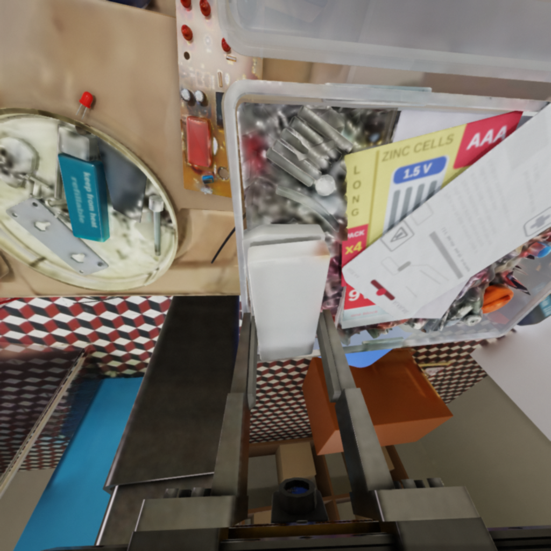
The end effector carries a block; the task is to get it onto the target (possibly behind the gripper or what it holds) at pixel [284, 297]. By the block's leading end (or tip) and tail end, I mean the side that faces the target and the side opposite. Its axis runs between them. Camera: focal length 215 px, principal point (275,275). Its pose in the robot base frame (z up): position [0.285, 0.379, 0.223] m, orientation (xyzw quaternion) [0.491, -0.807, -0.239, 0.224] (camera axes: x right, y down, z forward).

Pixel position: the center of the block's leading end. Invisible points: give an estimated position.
(285,304)

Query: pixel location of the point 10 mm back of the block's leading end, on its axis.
(289,319)

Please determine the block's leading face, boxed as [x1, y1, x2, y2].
[247, 239, 326, 347]

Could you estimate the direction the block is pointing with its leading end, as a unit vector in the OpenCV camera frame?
[-0.13, -0.66, 0.74]

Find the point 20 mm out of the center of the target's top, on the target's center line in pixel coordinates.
(290,323)

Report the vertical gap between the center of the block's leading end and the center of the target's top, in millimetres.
6.2 mm

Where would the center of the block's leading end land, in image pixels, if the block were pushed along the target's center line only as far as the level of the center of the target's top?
(284,297)

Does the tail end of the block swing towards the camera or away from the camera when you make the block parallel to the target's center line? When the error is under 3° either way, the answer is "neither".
Towards

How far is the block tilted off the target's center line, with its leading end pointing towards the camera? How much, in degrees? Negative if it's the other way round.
4

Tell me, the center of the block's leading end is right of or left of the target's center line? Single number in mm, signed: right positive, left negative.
0.0

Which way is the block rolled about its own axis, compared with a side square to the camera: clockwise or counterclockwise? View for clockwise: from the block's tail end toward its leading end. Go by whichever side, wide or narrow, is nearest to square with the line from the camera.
Clockwise

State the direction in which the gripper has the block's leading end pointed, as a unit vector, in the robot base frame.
[0.07, -0.03, -1.00]

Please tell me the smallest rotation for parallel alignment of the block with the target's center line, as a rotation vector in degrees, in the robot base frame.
[2, 4, 0]
